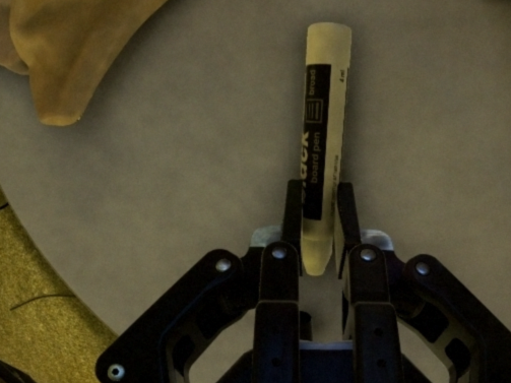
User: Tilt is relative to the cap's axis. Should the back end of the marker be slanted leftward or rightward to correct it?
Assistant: It should be slanted leftward.

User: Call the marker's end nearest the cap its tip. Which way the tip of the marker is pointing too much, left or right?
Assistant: It points too much to the left.

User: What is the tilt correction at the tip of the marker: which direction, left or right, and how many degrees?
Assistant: Right, 2°

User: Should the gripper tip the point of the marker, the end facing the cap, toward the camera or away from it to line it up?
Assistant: Toward the camera

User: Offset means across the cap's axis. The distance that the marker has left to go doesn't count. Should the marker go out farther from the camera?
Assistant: Yes

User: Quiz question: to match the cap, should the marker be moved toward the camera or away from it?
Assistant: Away from it

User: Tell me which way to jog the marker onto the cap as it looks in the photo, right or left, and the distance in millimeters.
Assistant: Left, 8.3 millimeters

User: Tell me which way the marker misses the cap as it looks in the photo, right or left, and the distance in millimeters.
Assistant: Right, 8.3 millimeters

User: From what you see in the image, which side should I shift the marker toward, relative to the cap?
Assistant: The left
